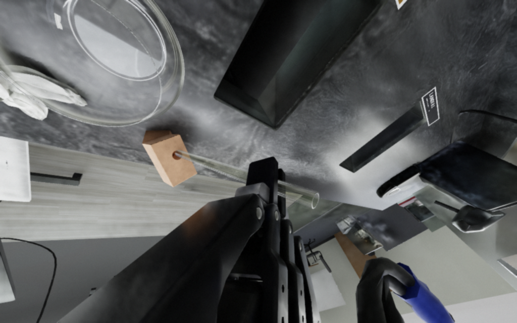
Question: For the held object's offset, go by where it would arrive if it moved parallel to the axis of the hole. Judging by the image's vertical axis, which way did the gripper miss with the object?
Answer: Up

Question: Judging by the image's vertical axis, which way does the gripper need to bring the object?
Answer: Down

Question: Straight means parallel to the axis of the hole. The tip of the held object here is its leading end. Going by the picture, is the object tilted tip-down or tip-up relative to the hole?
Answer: tip-up
